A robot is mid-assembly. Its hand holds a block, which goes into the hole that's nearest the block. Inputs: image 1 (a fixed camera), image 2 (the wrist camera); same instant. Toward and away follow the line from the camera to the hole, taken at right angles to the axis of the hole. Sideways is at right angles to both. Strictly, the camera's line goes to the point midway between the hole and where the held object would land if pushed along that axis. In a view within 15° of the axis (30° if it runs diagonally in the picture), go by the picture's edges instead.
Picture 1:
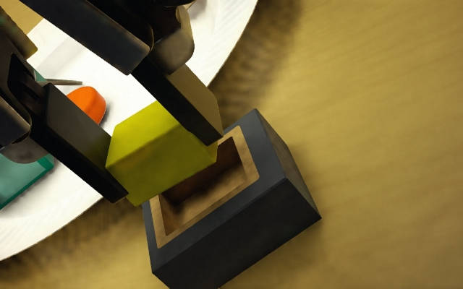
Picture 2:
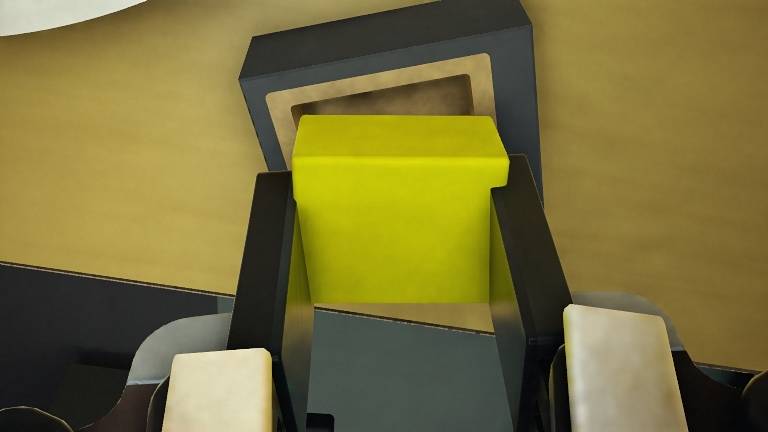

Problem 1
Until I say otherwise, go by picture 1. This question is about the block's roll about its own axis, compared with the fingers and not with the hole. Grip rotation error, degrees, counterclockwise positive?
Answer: -4.6°
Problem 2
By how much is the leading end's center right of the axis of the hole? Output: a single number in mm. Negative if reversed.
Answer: 0.3
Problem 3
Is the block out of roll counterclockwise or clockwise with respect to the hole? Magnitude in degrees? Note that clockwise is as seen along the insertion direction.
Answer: 11.6° clockwise
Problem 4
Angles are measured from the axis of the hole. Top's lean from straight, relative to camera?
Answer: 5.5° away from the camera.
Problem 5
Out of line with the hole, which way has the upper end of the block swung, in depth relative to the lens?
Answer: Away from the lens
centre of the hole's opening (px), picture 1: (200, 184)
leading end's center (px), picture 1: (179, 161)
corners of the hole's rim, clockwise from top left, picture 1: (157, 189), (231, 135), (248, 179), (166, 236)
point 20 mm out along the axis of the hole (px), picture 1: (162, 145)
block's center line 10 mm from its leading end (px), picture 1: (160, 140)
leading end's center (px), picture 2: (394, 184)
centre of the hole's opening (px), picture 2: (391, 154)
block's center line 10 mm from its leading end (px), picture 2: (397, 212)
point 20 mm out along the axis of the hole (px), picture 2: (396, 216)
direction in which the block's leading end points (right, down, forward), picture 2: [-0.02, -0.50, 0.87]
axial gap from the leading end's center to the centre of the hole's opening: 11.2 mm
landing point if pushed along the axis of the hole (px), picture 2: (392, 151)
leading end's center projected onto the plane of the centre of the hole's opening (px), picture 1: (200, 183)
